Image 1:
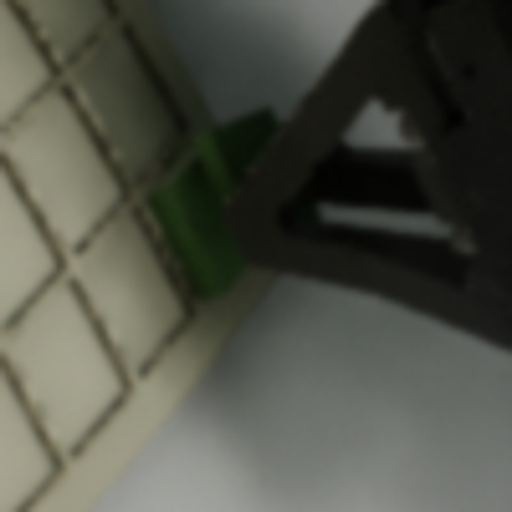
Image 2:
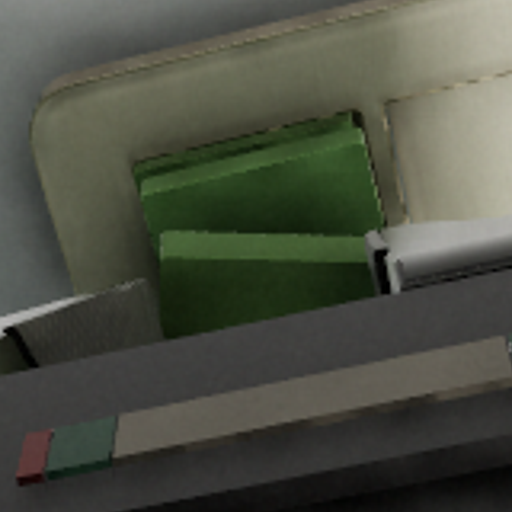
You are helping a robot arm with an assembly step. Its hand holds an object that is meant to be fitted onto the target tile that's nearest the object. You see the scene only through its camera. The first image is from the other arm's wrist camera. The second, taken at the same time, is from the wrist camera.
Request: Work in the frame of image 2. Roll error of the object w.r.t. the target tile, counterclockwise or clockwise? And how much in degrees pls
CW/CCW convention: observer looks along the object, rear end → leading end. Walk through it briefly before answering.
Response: Across its leading end, its midline runs from (159, 331) to (393, 338)
Matched to the target tile, that would run from (163, 359) to (391, 309)
So it's rolled about 17° clockwise
Final answer: 17° clockwise
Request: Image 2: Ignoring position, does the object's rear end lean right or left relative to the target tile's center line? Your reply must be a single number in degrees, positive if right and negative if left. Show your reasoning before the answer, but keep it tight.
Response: Leading end at (276, 335)
10 mm back along its center line: (279, 388)
If it were straight, that would be at (278, 376)
The difference has a component of 0.1 px right
At about 9.8 px/mm, that's 0.1 / 9.8 = 0.0 mm
Its rear end leans asin(0.0 / 10) = 0° that way
Final answer: 0
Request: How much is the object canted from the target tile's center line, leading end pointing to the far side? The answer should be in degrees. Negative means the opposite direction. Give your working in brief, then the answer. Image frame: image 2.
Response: If it were straight, the object would be seen about 25° from end-on
It's seen about 33° from end-on
Its rear end leans 33 - 25 = 8° to the far side, so its leading end points to the near side
Final answer: -8
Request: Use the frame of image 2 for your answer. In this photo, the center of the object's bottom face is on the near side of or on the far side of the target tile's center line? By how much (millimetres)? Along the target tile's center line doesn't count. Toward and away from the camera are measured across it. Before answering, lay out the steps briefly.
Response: Image 2: leading end at (276, 335), target tile at (278, 271)
Image 1: leading end at (250, 184), target tile at (223, 211)
Let g be the gap along the axis, d the offset away from image 2's camera, and s the offset to the right in image 2
s ≈ -0.6 mm
In image 2 it looks 6.7 mm out along the axis: 0.39 g + 0.92 d = 6.7
In image 1 it looks 7.8 mm out along the axis: 0.79 g - 0.08 d - 0.61 s = 7.8
Solving: g = 9.7 mm, d = 3.2 mm
Final answer: 3.2 mm to the far side
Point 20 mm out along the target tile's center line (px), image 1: (290, 187)
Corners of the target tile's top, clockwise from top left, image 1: (217, 129), (274, 233), (227, 294), (169, 188)
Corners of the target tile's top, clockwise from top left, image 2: (137, 194), (364, 139), (414, 345), (197, 395)
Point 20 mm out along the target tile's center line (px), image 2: (282, 349)
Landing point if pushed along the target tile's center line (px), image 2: (274, 297)
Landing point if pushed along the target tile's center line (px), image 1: (218, 196)
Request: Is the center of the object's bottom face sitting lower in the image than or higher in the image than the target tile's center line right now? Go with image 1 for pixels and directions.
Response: Higher
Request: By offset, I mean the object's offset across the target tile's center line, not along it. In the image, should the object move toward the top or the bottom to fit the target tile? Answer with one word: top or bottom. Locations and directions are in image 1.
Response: bottom
